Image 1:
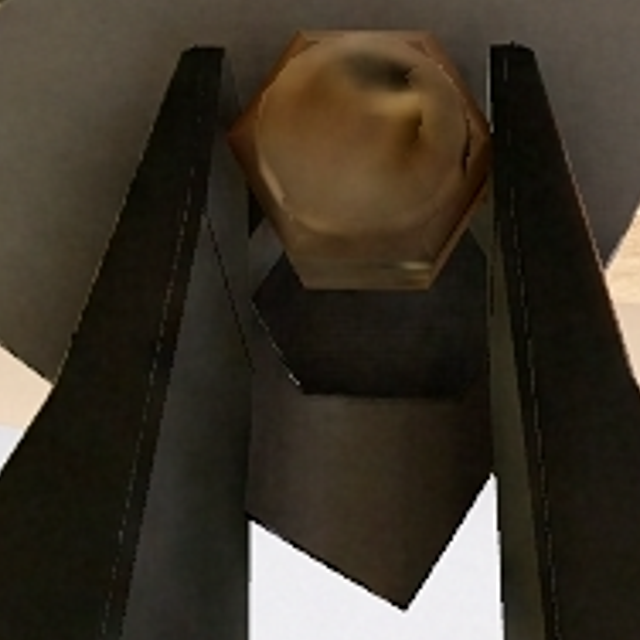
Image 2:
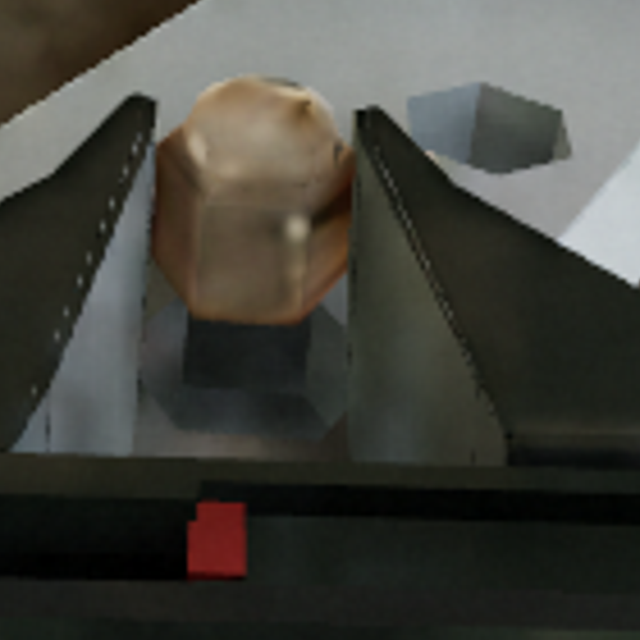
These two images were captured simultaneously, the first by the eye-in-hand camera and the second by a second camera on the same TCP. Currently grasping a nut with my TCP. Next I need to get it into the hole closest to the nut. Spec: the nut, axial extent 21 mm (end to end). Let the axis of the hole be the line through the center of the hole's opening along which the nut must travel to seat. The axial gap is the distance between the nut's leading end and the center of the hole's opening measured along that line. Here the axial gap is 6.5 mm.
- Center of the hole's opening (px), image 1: [380, 272]
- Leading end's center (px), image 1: [369, 191]
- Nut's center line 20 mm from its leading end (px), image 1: [358, 119]
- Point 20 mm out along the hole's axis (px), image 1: [372, 200]
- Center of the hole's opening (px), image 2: [250, 359]
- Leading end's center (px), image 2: [247, 271]
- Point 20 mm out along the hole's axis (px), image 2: [266, 182]
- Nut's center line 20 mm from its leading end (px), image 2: [264, 102]
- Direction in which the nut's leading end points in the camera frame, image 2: [-0.10, 0.86, 0.49]
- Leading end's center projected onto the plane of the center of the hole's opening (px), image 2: [243, 325]
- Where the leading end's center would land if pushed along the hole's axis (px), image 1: [371, 214]
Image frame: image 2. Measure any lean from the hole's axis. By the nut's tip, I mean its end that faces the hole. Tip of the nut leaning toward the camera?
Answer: No
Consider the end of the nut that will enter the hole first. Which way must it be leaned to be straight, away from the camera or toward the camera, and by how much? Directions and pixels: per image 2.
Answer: Toward the camera, 5°
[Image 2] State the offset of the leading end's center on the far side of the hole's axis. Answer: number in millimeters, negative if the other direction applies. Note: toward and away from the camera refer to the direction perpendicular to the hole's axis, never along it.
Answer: +5.2
